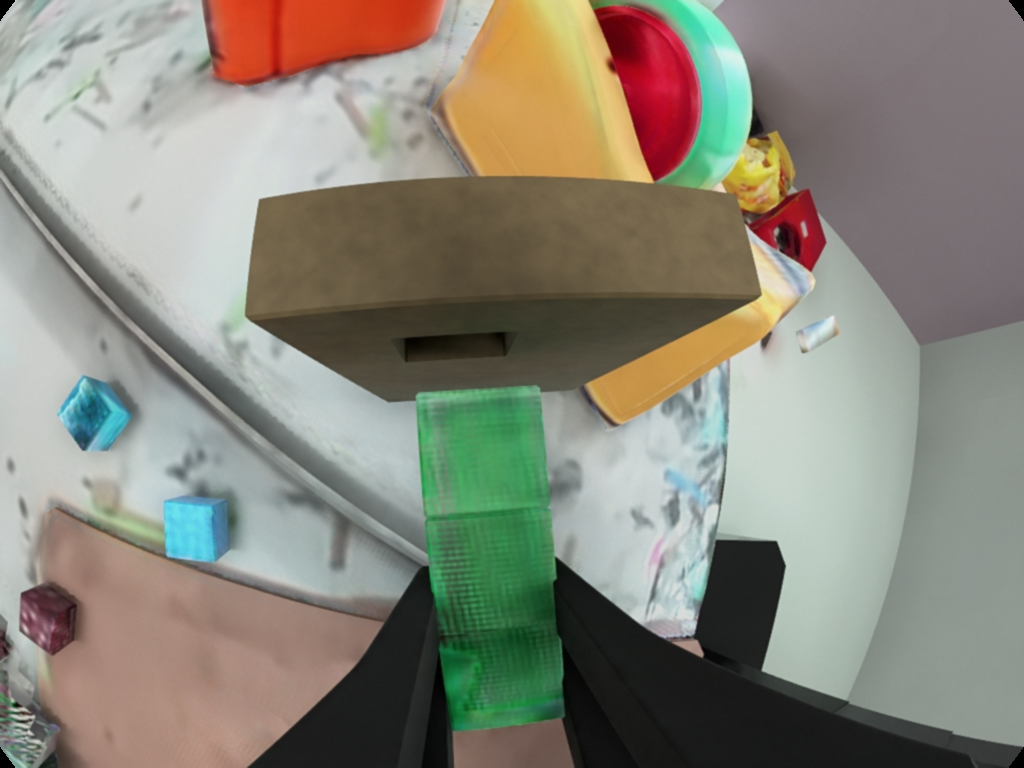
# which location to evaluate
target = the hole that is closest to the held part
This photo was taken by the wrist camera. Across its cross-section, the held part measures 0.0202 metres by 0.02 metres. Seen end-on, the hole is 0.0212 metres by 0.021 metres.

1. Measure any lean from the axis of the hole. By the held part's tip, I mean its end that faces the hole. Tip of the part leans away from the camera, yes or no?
Yes
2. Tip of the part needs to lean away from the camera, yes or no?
No
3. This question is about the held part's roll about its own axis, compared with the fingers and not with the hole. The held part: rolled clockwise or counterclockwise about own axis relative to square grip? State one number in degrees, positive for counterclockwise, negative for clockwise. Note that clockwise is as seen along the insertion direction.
-1.0
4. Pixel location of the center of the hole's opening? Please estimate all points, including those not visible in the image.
(455, 348)
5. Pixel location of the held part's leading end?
(475, 398)
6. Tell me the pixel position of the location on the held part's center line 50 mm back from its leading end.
(499, 658)
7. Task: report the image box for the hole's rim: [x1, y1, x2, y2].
[389, 331, 519, 362]
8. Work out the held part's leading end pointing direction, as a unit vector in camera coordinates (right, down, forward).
[-0.08, -0.98, 0.18]
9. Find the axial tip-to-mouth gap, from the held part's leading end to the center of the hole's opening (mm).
9.4 mm
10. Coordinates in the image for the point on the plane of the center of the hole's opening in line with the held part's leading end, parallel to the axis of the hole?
(472, 347)
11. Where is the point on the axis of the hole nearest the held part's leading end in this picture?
(458, 399)
